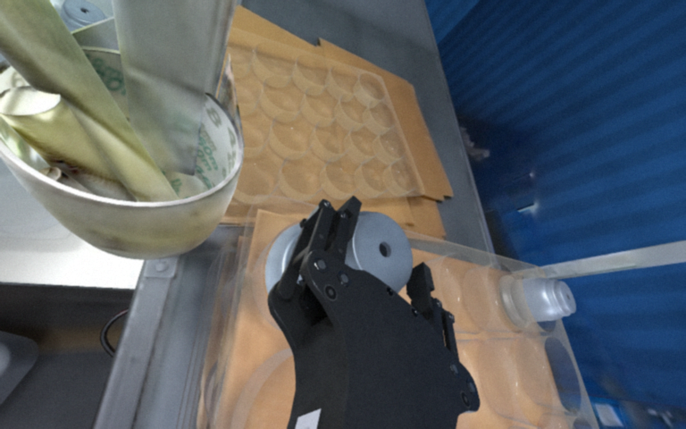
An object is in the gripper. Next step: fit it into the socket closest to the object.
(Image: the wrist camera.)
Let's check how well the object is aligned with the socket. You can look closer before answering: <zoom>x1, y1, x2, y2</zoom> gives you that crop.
<zoom>180, 140, 420, 380</zoom>
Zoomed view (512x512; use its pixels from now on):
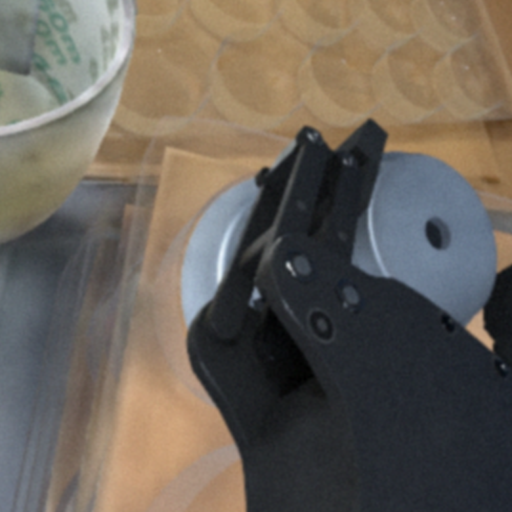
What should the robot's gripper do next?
Move the object 4.5 mm away from the viewer. Then slide it straight in.
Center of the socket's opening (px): (302, 283)
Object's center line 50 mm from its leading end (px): (370, 258)
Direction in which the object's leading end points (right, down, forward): [-0.56, 0.36, 0.75]
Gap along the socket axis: 1.7 mm
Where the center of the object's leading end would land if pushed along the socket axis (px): (293, 286)
